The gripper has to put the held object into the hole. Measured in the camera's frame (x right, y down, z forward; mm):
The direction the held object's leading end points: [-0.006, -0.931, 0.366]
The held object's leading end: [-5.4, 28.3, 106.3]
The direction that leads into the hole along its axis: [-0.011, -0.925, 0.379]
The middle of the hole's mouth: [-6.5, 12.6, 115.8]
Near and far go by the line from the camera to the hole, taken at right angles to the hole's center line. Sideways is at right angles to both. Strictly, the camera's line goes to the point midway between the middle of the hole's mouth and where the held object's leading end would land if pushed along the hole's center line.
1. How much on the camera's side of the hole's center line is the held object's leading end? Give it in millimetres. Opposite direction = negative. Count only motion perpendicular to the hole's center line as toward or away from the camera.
2.8
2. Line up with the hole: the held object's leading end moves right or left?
Left
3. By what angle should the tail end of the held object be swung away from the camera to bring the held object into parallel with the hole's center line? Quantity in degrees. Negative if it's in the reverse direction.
-1
